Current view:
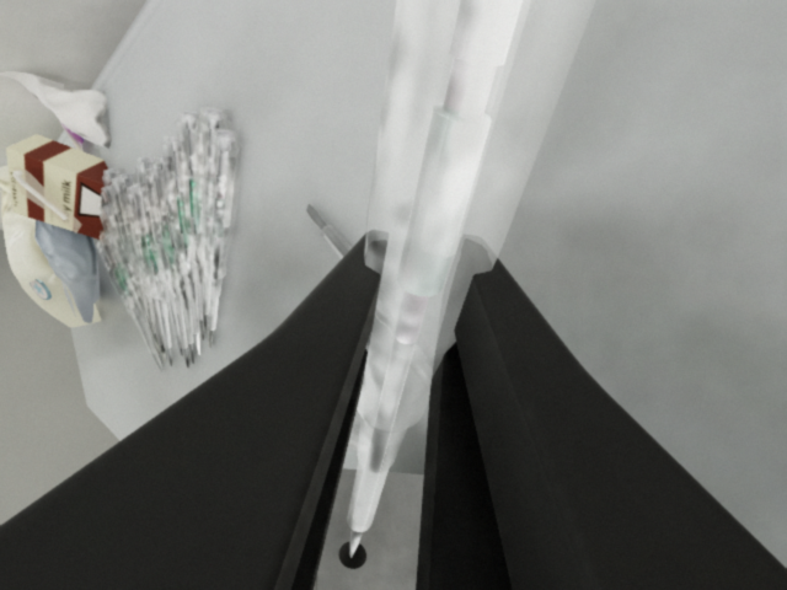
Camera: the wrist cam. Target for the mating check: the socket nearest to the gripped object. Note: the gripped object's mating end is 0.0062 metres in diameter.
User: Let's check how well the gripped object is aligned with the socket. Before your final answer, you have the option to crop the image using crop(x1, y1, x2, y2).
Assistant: crop(290, 420, 460, 590)
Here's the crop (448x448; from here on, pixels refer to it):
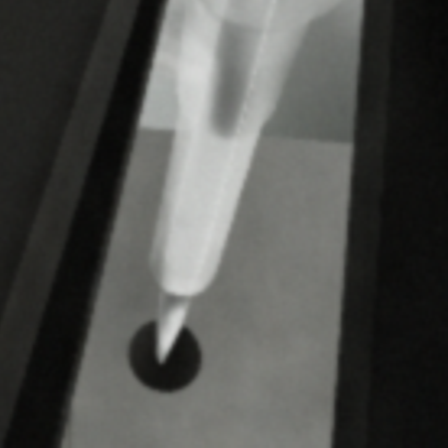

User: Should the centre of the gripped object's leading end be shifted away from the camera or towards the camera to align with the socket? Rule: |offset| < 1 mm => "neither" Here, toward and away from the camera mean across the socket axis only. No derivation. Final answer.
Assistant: neither

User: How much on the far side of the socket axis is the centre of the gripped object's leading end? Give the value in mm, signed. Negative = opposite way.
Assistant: -0.1

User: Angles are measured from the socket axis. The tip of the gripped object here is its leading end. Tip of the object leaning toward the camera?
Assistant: No

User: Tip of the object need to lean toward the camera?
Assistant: Yes

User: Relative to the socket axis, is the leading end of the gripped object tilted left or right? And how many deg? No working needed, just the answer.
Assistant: 1° right
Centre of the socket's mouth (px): (165, 355)
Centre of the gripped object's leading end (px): (164, 340)
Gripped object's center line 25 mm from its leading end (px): (195, 216)
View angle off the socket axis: 33°
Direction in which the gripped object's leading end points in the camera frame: [-0.16, 0.76, 0.62]
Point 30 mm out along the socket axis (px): (225, 146)
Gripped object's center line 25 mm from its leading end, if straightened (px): (214, 166)
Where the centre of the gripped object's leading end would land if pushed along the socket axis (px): (159, 354)
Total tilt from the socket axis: 11°
